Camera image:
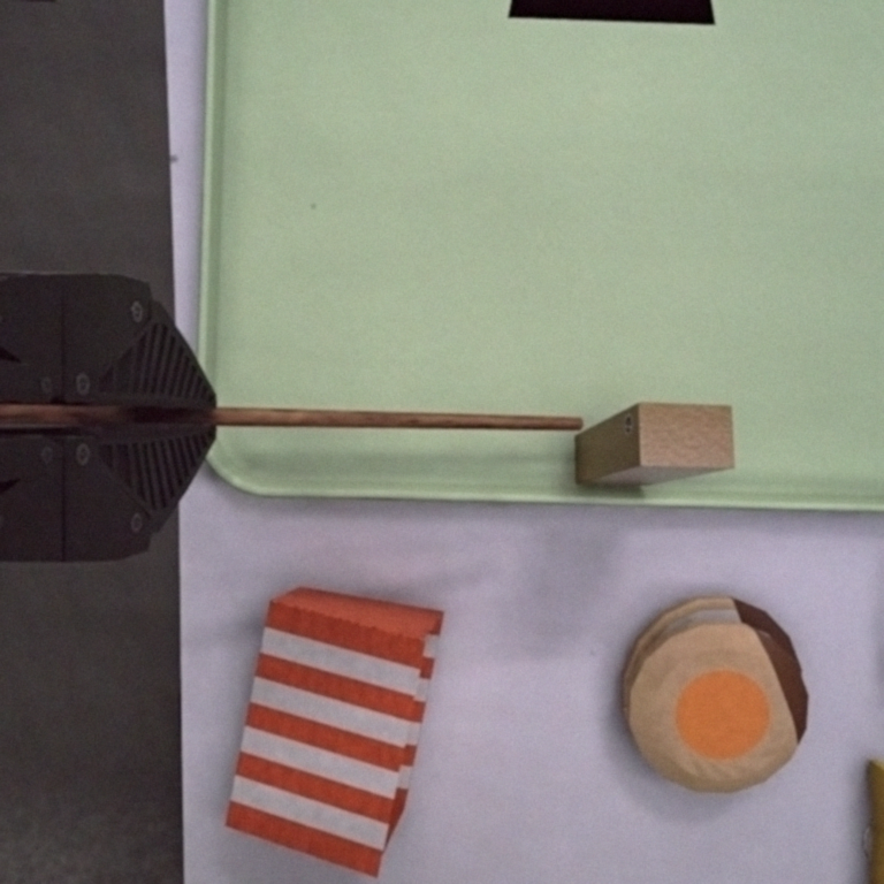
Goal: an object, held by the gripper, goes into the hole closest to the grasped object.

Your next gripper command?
Tilt the object's back end 11° further from the camera, pivoting on its leading end. Shift the object 8.2 mm nearer to the camera. Then push it straight in.
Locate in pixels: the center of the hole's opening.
(628, 424)
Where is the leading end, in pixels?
(580, 423)
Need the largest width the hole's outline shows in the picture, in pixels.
17 px
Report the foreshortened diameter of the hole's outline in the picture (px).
7 px
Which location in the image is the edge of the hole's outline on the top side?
(628, 416)
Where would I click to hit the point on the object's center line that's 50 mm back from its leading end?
(451, 421)
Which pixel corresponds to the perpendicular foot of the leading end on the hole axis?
(588, 423)
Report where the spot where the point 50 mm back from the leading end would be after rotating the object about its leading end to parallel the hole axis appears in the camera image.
(445, 419)
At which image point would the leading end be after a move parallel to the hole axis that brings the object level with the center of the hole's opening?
(619, 425)
